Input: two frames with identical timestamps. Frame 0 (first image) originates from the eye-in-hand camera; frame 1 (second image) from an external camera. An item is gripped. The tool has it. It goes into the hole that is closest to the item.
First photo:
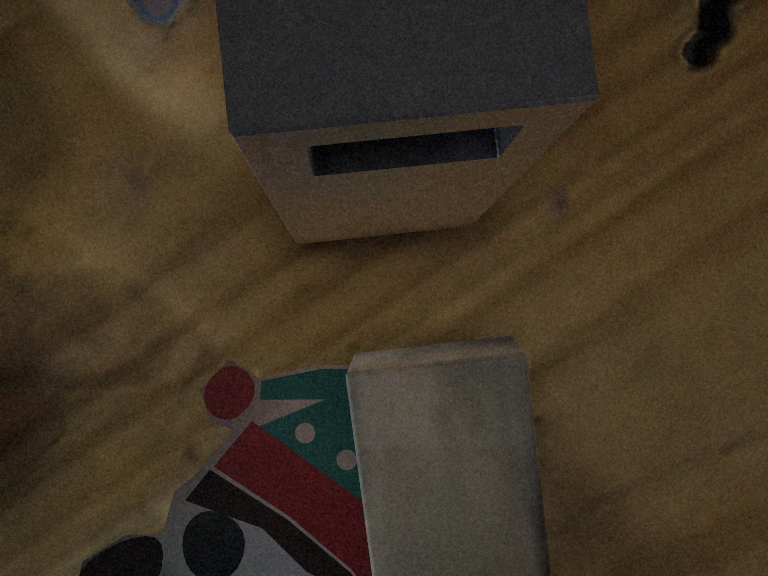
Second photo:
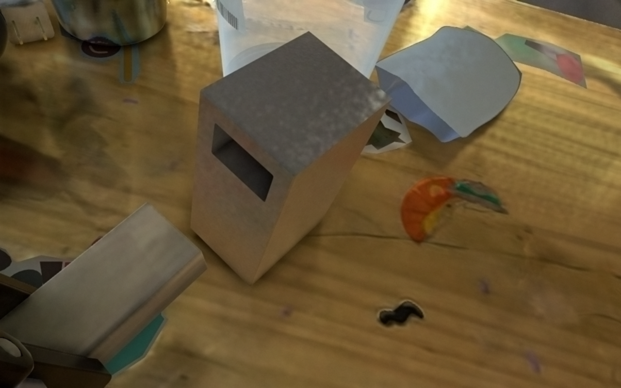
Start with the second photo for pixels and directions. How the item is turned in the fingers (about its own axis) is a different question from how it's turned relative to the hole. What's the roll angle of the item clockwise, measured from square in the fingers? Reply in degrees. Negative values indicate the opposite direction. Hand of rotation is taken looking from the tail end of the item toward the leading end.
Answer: 5

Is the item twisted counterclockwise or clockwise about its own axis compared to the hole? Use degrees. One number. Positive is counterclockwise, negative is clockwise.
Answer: 6

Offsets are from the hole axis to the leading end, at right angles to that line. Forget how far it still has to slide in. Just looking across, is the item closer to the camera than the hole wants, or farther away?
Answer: farther away

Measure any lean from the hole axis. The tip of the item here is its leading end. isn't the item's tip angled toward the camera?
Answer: yes

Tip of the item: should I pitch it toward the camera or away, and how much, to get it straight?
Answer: Away, 8°
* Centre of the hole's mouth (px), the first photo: (411, 152)
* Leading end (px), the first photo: (434, 352)
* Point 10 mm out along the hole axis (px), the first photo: (420, 230)
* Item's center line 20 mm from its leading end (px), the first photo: (450, 486)
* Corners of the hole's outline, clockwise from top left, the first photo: (305, 146), (525, 124), (499, 157), (313, 176)
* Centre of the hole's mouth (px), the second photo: (240, 163)
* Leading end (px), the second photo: (178, 235)
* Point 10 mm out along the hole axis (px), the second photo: (217, 180)
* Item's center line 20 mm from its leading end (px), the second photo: (126, 280)
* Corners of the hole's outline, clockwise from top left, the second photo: (214, 122), (273, 176), (264, 202), (211, 152)
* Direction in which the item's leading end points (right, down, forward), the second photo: [0.65, -0.64, 0.41]
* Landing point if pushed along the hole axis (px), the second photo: (238, 190)
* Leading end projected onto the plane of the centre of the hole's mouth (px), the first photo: (413, 176)
